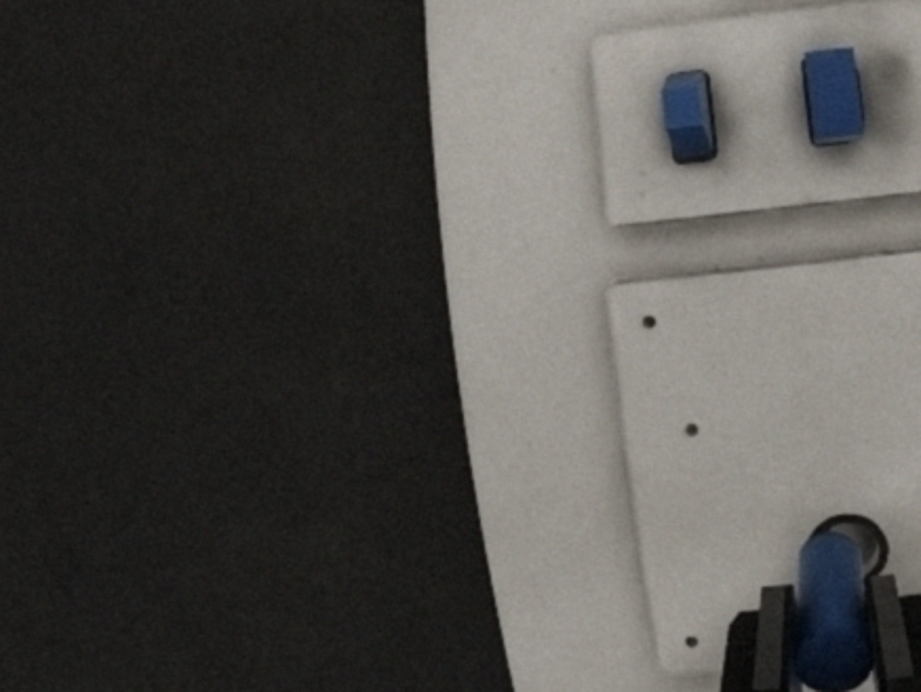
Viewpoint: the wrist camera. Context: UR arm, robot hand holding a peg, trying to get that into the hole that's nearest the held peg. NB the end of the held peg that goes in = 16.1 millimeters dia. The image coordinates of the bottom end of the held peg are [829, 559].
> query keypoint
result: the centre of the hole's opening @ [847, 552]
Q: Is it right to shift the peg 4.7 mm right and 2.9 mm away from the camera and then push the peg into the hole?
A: Not yet. Tilt the peg's tail end 4° towards the camera, pivoting on its leading end. Then make that move, and guide it straight in.
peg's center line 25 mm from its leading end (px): [832, 605]
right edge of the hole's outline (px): [879, 550]
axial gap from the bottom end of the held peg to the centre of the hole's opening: 12.3 mm
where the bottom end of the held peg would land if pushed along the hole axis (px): [829, 543]
